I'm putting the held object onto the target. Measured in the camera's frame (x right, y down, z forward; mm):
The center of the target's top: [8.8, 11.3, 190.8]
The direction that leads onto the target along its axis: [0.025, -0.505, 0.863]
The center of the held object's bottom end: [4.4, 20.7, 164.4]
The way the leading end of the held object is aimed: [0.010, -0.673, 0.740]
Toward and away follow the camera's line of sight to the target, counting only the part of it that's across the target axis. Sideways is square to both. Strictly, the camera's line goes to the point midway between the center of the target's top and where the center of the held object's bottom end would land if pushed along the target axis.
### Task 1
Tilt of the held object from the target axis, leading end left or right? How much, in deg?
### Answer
0.5° left
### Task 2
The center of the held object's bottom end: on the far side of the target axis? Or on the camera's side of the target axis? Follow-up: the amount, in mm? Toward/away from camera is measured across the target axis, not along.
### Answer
5 mm to the camera's side
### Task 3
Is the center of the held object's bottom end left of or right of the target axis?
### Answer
left
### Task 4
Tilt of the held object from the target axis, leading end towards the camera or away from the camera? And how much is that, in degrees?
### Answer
12.0° towards
